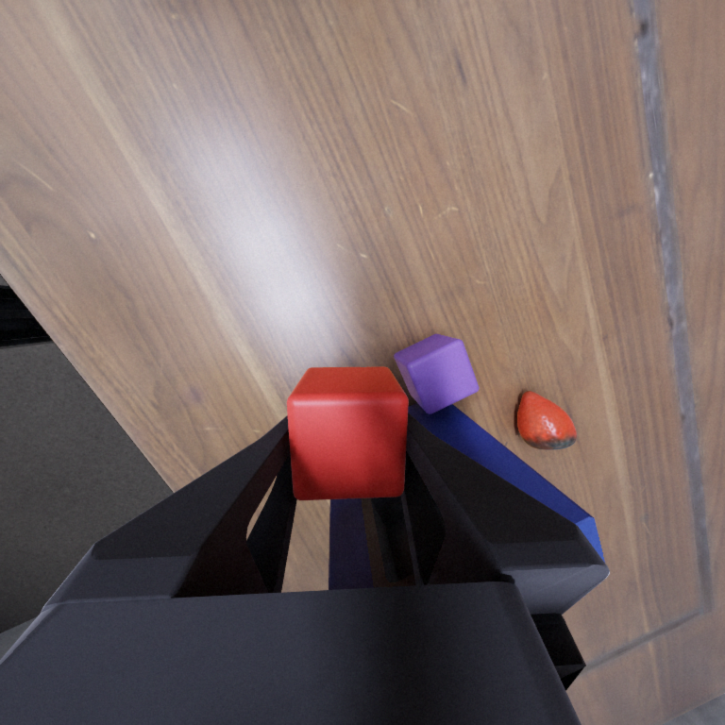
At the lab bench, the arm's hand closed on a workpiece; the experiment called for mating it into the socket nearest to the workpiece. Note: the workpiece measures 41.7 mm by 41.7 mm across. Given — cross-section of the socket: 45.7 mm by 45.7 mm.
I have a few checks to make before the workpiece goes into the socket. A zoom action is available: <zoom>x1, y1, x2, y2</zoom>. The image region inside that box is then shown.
<zoom>180, 280, 560, 660</zoom>
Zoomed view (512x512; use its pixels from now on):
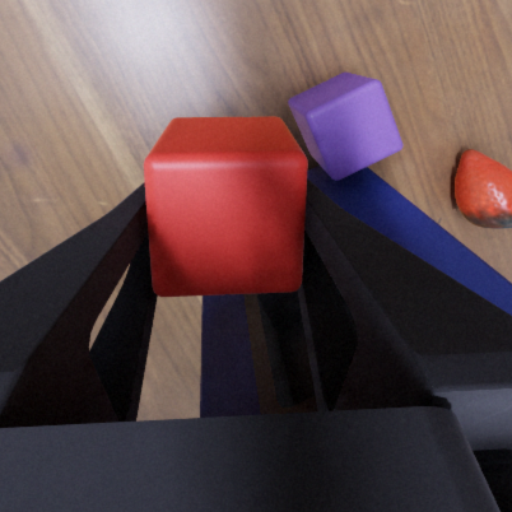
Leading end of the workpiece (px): [228, 250]
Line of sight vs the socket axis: 42°
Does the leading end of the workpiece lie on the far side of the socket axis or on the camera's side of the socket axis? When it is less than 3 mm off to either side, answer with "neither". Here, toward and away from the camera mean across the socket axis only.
Far side
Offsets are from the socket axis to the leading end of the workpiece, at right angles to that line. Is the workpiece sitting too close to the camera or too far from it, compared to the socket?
Too far
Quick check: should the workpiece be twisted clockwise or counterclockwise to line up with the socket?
counterclockwise
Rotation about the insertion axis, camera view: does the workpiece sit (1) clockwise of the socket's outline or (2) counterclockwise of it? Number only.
1
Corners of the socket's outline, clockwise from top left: [256, 291], [353, 244], [423, 342], [279, 412]
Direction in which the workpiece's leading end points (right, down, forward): [0.00, 0.97, 0.23]
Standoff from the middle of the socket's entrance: 0.037 m
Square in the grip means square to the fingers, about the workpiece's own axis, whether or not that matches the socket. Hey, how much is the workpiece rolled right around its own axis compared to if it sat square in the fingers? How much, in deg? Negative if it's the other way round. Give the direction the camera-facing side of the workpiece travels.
0
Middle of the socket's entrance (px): [323, 312]
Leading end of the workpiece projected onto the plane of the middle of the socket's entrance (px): [271, 328]
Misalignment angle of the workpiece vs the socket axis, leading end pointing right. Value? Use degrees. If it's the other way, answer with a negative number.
-24
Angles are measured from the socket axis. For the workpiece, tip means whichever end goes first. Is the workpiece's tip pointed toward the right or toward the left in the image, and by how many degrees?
Toward the left, 24°
